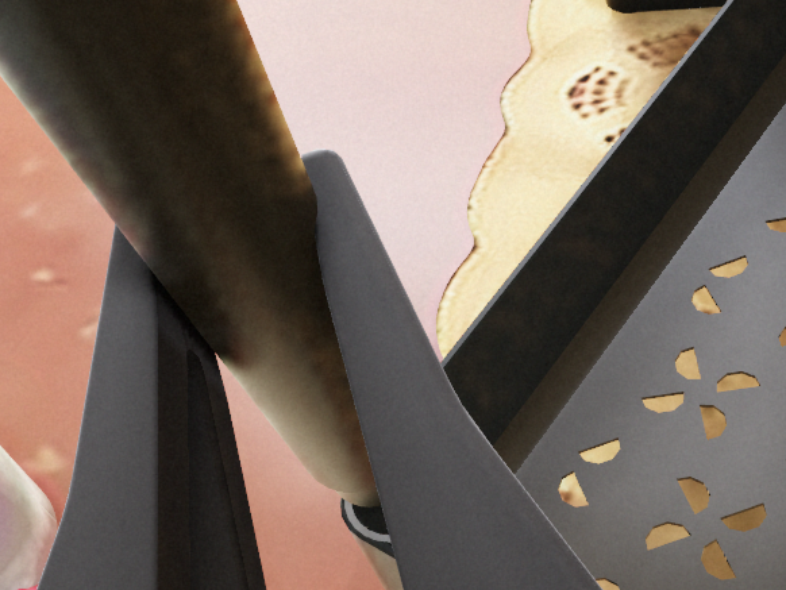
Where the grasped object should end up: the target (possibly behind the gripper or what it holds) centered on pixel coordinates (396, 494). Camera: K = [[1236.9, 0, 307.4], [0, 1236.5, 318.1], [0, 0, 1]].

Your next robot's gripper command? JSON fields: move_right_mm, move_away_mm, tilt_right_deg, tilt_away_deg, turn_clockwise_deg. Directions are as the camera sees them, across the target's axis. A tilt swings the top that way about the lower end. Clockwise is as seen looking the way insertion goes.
{"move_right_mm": 1.9, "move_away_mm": -3.9, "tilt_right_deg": 1, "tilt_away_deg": 19, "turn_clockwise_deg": 0}
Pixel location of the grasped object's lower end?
(369, 466)
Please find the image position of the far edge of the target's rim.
(381, 462)
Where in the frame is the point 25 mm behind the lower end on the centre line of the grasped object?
(344, 422)
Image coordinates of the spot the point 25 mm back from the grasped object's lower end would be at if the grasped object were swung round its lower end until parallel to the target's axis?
(328, 374)
